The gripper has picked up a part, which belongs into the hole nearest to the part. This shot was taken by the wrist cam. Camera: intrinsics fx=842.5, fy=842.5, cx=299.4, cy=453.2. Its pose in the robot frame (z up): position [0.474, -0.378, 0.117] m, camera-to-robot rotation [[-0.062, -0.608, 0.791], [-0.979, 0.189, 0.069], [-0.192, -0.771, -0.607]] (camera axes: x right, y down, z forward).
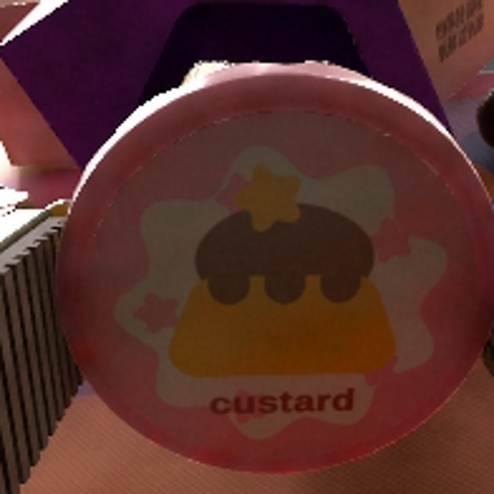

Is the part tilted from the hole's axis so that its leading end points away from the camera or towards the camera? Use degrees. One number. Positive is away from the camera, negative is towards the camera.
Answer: -3

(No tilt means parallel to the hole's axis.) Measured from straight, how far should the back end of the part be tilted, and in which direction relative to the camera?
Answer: 3°, toward the camera

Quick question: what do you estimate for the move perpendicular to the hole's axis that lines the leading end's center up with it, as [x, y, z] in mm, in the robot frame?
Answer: [0.0, 0.1, -0.7]

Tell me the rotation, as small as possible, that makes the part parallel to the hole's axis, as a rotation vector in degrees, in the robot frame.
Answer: [0, 3, -1]

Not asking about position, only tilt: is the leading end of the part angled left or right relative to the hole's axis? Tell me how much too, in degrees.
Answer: 1 degree left

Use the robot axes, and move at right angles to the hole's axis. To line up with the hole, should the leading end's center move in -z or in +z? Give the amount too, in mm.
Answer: 0.7 mm -z
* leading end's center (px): (264, 177)
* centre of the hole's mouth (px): (261, 138)
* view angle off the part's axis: 23 degrees
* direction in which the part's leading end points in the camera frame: [-0.09, -0.65, 0.76]
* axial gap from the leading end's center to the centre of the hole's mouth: 23.3 mm
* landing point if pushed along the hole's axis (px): (261, 134)
